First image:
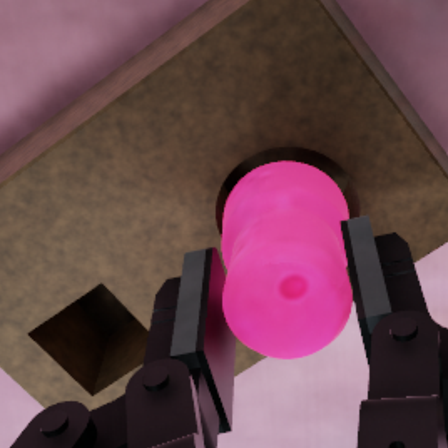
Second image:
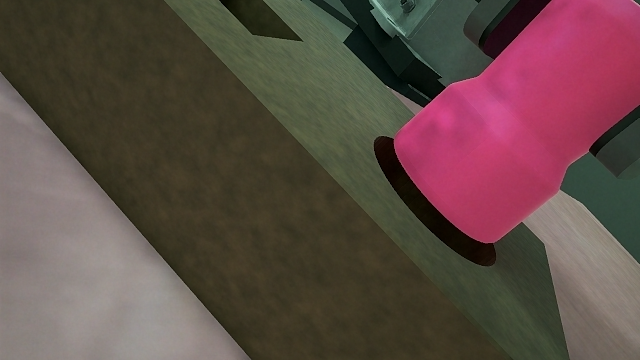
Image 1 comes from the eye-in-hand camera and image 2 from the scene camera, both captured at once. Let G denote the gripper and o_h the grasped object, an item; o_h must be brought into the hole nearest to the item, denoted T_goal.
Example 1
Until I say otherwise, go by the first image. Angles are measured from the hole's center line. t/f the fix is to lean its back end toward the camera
false
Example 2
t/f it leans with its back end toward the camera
true
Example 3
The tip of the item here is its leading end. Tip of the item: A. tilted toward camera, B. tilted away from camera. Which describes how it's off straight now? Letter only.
B
